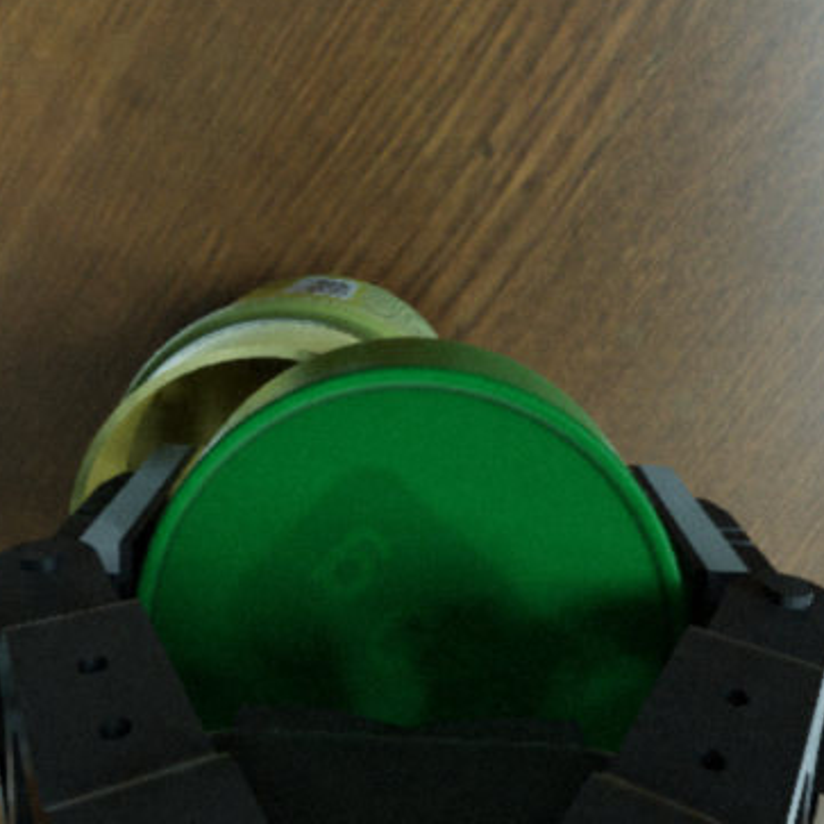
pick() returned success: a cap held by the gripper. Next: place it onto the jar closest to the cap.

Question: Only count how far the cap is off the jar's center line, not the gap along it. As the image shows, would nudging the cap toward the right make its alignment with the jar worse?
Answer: Yes
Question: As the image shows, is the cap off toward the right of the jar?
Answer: Yes
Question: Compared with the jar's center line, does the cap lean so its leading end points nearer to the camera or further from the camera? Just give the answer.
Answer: Further
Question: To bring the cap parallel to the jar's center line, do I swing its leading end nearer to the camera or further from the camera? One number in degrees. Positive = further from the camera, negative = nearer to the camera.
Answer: -4
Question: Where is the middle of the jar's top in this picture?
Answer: (267, 543)
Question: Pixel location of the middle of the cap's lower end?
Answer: (410, 572)
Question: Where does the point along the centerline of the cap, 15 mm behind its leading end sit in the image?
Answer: (409, 617)
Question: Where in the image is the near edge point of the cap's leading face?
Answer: (462, 342)
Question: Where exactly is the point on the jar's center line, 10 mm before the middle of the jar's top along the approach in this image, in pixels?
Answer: (255, 572)
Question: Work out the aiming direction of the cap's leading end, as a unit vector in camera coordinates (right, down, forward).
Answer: [0.02, -0.06, 1.00]
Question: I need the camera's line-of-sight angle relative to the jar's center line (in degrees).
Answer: 25°
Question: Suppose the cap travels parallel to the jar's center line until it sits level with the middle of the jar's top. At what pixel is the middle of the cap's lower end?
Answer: (410, 551)
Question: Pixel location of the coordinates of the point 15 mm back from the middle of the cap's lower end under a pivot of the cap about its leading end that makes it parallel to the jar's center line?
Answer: (408, 624)
